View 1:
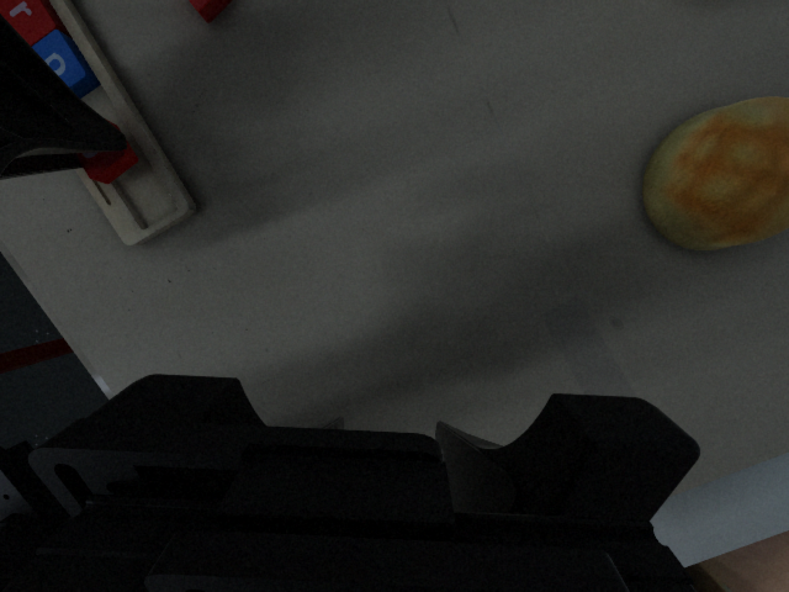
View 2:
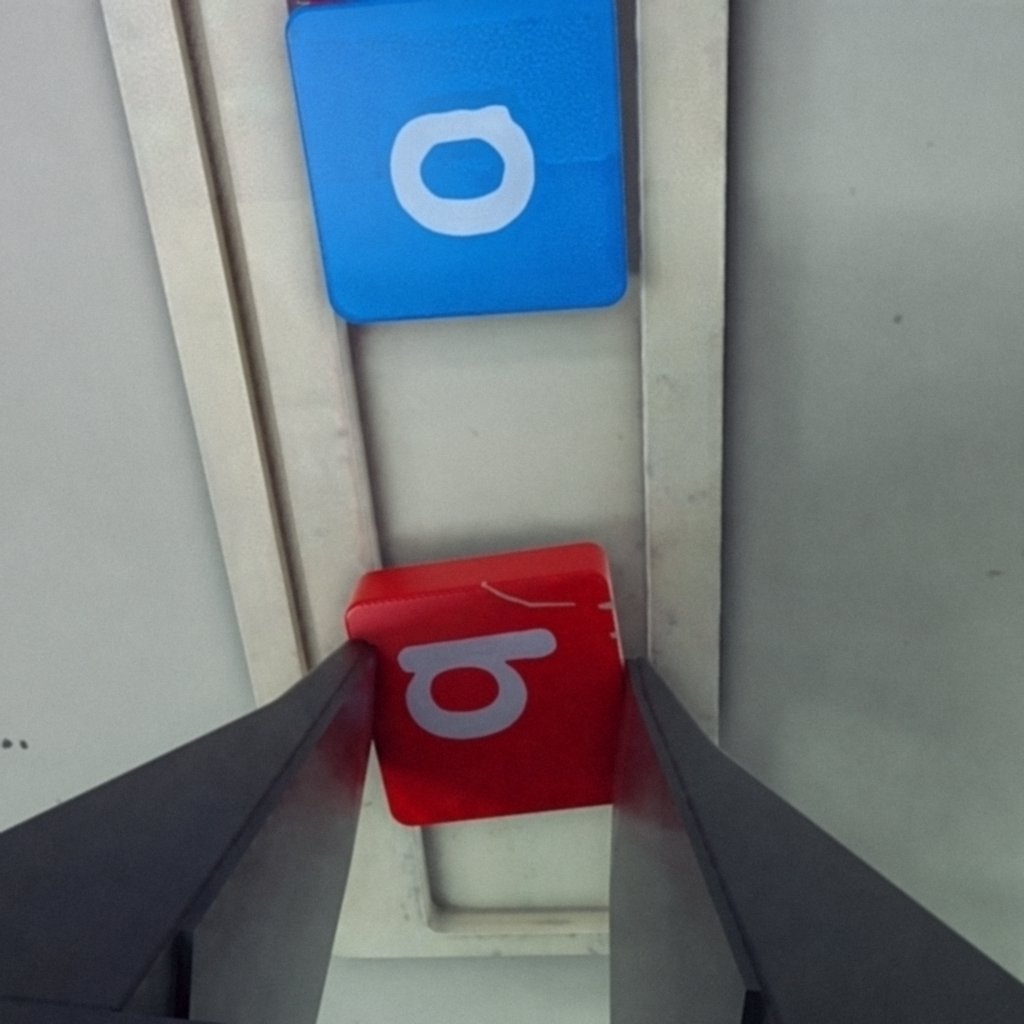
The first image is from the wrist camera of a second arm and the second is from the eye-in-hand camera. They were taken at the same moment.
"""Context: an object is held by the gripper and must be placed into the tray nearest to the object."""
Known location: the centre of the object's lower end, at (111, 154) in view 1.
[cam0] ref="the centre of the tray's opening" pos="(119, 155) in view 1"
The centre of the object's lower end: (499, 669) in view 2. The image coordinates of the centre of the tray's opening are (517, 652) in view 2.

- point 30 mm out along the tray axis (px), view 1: (65, 136)
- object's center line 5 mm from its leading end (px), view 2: (497, 688)
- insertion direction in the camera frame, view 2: [0.05, -0.49, 0.87]
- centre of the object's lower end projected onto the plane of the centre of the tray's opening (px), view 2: (500, 653)
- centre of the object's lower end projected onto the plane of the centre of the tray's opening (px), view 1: (116, 156)
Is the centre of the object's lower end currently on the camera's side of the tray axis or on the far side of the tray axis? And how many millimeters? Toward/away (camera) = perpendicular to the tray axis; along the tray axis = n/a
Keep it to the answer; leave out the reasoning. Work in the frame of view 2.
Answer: 0.4 mm to the far side
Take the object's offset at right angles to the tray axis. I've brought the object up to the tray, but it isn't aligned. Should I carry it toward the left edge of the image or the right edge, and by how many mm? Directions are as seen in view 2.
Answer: The right edge, 2.1 mm
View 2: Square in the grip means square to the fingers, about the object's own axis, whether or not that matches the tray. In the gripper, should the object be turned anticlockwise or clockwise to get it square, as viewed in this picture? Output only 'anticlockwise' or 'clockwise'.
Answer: clockwise
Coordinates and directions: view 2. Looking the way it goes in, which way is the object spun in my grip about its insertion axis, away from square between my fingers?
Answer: Counterclockwise
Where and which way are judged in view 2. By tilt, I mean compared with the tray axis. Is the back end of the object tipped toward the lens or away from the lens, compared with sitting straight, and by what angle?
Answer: Toward the lens, 8°
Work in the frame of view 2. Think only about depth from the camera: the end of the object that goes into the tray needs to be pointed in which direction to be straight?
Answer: Toward the camera
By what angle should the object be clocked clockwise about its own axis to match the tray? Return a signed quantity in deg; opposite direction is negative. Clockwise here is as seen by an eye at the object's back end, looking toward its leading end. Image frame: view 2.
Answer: 6
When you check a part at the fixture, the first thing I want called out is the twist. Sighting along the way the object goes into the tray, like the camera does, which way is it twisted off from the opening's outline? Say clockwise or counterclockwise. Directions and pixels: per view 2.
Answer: counterclockwise
